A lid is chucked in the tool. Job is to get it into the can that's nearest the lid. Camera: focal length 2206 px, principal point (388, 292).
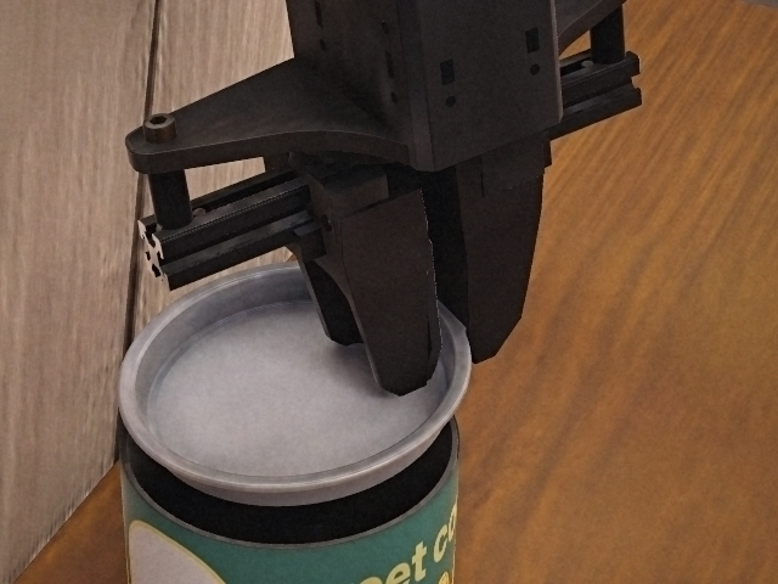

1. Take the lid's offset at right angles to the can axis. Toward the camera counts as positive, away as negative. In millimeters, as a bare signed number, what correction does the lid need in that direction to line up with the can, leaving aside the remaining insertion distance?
4
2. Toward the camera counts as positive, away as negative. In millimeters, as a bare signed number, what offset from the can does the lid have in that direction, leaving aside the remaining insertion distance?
-4
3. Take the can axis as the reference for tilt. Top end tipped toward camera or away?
toward
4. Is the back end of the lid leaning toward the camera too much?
Yes
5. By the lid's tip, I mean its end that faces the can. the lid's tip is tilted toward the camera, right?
no
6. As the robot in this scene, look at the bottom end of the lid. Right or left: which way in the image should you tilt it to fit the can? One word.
left
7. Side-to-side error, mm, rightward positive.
2 mm
